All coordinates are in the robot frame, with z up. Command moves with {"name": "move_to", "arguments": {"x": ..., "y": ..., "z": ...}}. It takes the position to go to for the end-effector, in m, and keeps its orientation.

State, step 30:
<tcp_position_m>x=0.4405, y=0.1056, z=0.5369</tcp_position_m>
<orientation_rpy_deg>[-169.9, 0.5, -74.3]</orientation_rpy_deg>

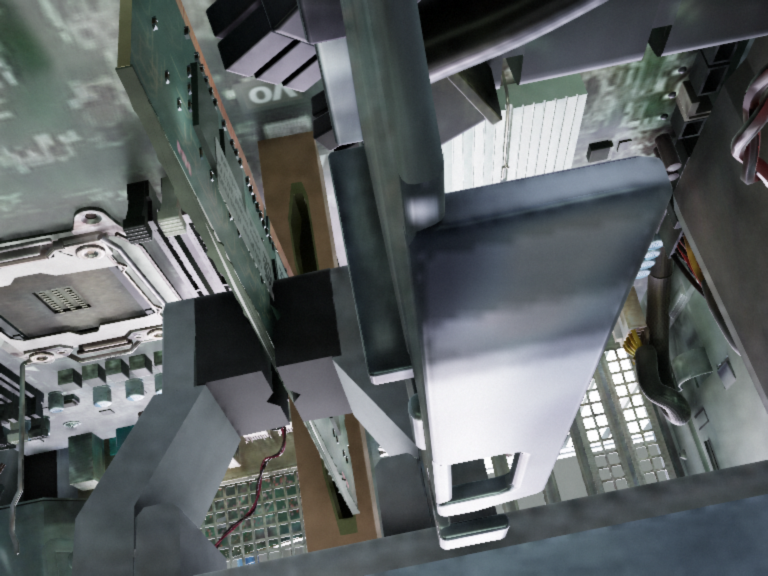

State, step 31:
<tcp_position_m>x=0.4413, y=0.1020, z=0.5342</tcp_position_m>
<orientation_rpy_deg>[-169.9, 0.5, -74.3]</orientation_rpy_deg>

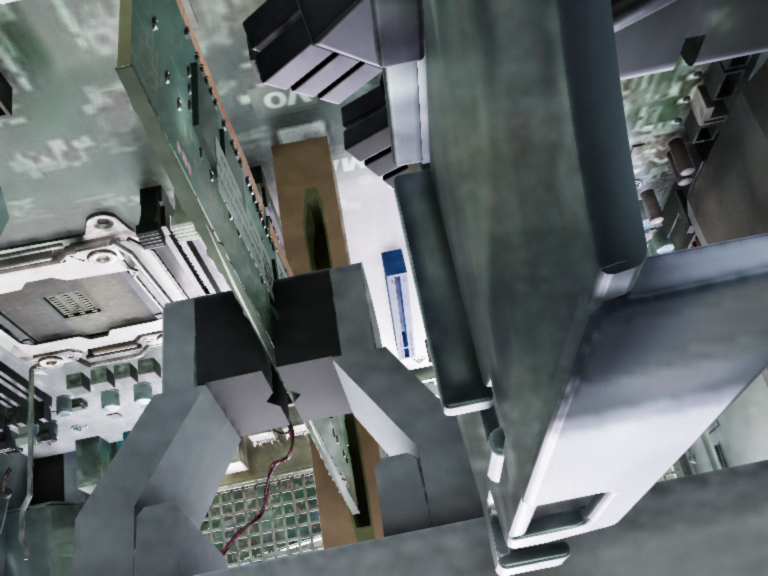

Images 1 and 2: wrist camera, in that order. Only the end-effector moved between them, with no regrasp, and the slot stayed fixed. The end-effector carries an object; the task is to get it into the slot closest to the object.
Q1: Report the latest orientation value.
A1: [-169.9, 0.5, -74.3]
